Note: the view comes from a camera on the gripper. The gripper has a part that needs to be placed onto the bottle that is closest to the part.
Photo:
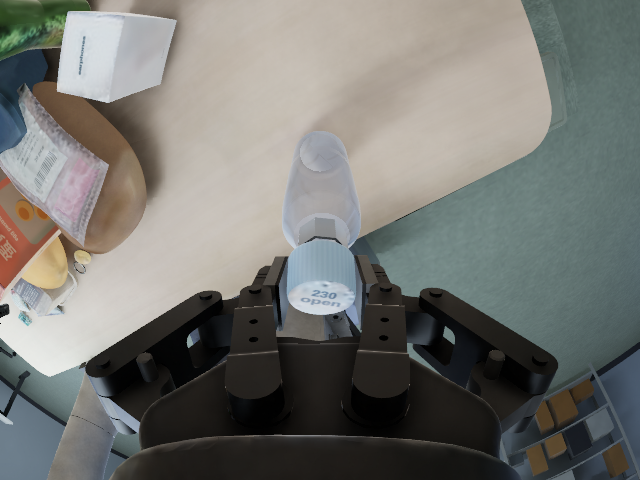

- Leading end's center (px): (321, 261)
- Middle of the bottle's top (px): (322, 257)
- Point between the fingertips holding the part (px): (321, 278)
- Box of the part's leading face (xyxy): [288, 239, 354, 280]
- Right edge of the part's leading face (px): (354, 261)
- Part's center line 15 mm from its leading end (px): (321, 286)
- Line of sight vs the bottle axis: 38 deg
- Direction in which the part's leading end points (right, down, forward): [0.00, -0.75, 0.67]
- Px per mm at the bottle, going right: 1.9
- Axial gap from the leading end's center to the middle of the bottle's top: 7 mm
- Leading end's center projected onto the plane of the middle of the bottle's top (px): (321, 253)
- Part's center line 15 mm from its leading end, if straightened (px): (321, 281)
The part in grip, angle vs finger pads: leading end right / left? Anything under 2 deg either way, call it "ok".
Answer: ok
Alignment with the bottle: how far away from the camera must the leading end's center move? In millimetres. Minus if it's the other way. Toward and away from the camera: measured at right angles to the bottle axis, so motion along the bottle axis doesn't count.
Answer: 2
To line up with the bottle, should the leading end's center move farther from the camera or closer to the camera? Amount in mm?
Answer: 2 mm farther
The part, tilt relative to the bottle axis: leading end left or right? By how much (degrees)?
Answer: 1 deg right
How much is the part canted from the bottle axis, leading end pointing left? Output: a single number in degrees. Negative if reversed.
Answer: -1
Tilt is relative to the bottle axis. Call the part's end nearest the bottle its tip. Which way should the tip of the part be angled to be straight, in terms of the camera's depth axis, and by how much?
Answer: Away from the camera, 13°
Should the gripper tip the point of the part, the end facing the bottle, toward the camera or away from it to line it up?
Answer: Away from it
